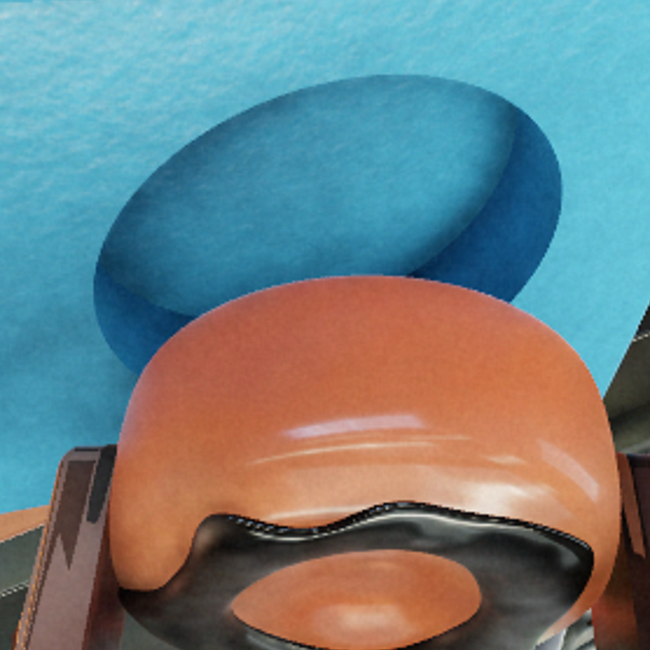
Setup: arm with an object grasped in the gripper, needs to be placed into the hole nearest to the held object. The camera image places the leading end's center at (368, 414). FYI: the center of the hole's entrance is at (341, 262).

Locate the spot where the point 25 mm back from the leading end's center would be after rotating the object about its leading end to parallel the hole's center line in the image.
(432, 593)

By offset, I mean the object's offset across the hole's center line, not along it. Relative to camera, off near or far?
Far

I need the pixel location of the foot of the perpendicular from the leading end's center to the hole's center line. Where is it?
(374, 350)

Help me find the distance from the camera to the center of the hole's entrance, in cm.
14.6 cm

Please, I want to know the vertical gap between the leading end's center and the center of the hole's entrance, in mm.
14.4 mm

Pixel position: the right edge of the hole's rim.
(562, 180)

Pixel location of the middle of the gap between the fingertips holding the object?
(367, 454)

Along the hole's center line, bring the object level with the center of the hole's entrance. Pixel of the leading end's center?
(337, 328)

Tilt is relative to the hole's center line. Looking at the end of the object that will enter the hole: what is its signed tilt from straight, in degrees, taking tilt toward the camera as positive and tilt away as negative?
-4.3°

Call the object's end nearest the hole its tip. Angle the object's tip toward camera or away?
toward

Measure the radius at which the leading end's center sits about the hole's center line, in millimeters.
13.6 mm
